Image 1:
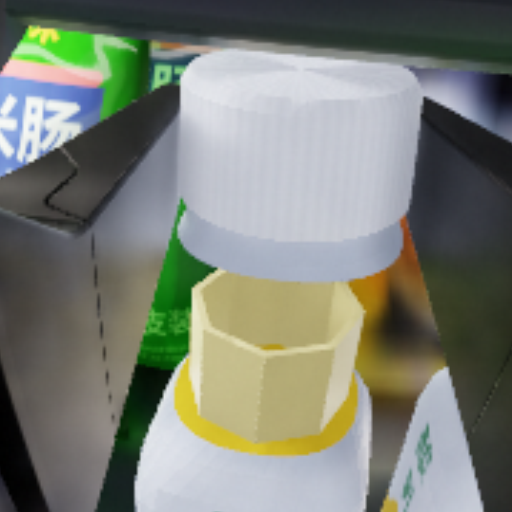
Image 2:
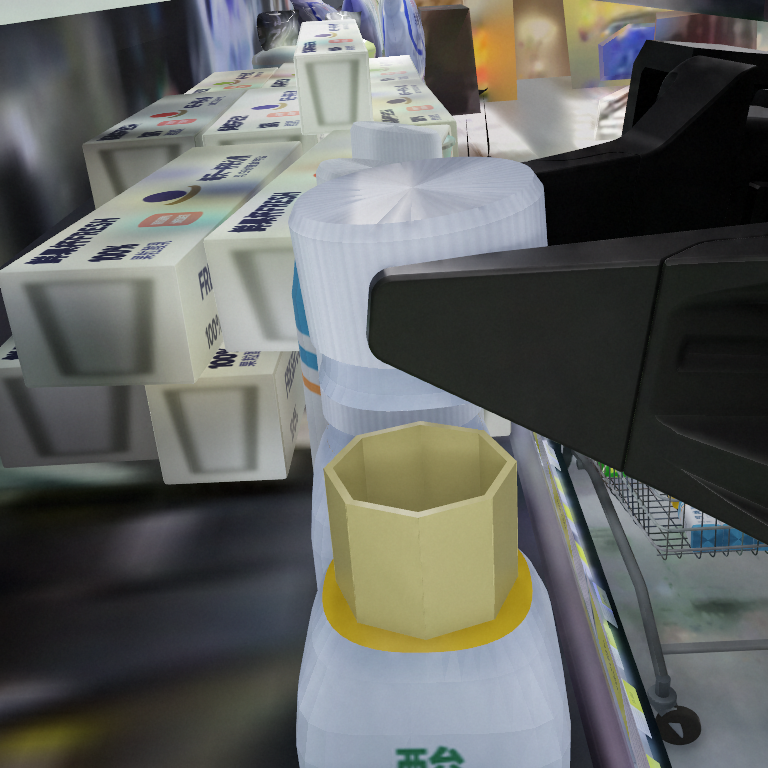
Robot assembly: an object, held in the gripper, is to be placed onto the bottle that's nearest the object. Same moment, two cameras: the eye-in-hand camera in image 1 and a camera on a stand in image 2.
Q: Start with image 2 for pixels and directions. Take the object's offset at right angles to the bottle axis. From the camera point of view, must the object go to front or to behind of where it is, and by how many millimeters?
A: To front, 1.2 mm
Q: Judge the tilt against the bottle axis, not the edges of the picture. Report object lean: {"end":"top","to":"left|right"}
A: {"end":"top","to":"left"}
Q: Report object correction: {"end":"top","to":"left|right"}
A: {"end":"top","to":"right"}
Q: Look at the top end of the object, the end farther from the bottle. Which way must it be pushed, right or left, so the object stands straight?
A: Right
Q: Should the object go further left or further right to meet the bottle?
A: left
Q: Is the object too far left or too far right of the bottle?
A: right
